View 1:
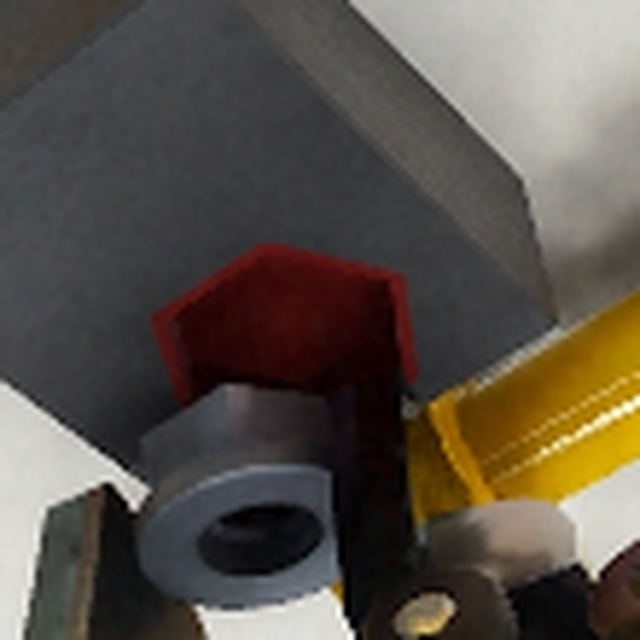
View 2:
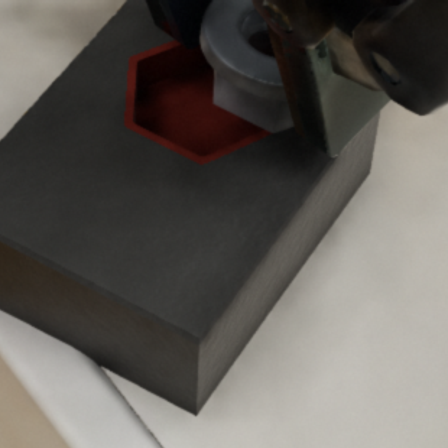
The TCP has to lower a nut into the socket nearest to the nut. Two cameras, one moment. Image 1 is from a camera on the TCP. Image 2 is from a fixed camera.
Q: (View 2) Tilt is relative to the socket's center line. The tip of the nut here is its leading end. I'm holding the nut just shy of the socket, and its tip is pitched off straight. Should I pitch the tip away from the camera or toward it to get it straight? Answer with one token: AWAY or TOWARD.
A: AWAY
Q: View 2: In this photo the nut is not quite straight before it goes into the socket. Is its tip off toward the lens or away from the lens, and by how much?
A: Toward the lens, 6.2°
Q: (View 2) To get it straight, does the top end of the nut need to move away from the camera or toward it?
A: Toward
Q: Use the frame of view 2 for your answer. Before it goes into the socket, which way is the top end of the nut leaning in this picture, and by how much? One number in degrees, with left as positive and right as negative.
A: -2.7°
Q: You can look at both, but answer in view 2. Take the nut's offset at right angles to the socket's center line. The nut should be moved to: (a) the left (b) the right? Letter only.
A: a
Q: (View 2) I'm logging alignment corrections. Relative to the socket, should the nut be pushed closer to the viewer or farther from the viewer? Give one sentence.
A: It should be pushed farther from the viewer.
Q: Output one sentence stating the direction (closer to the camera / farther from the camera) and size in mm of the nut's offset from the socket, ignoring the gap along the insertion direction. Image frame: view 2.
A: The nut is 0.8 mm closer to the camera.
